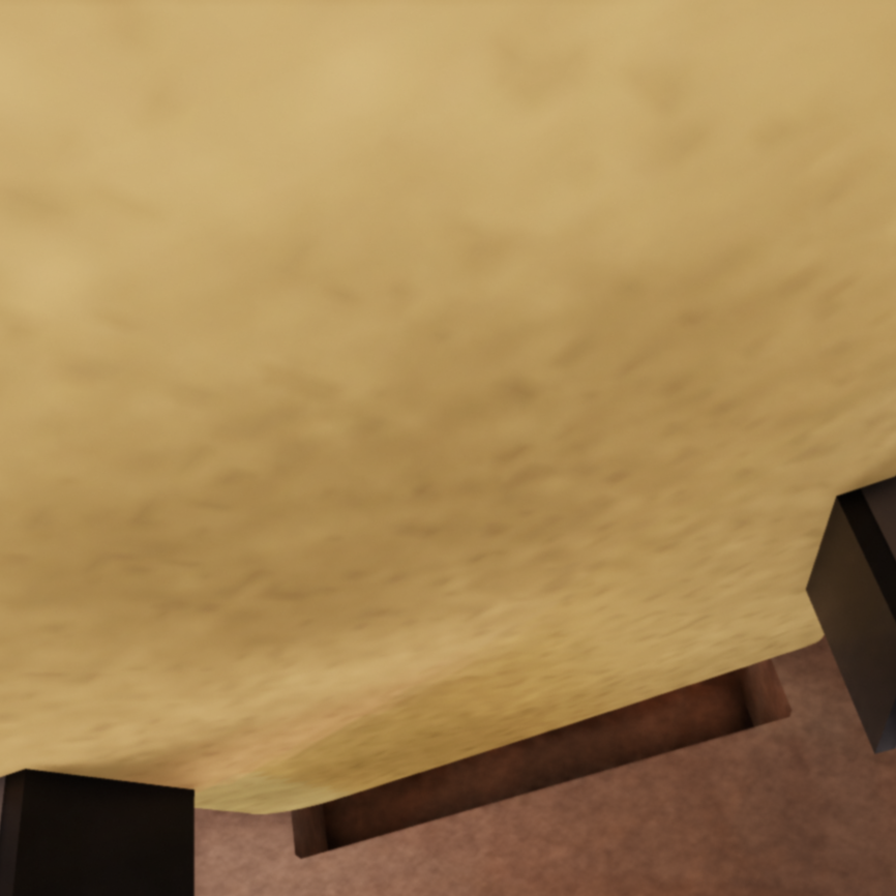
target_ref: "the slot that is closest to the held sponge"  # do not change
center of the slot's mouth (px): (527, 684)
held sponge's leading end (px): (519, 620)
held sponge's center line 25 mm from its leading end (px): (471, 560)
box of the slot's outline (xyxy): [270, 536, 804, 860]
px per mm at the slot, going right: 6.8
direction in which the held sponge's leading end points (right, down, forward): [0.20, 0.34, 0.92]
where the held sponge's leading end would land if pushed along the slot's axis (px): (527, 683)
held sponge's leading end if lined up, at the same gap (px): (518, 621)
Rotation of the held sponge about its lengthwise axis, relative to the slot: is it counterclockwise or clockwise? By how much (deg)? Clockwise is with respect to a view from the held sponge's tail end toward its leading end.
1° clockwise
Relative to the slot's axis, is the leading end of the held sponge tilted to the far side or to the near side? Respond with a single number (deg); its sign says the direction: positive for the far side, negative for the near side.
11
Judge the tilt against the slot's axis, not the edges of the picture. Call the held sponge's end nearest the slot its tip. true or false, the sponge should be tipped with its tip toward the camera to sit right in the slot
true
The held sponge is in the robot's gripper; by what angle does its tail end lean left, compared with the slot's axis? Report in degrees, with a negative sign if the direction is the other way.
10
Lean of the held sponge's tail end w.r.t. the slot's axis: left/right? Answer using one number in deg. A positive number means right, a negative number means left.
-10
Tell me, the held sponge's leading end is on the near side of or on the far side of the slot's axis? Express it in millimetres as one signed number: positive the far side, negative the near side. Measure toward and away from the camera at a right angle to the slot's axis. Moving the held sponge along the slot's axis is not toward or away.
0.1
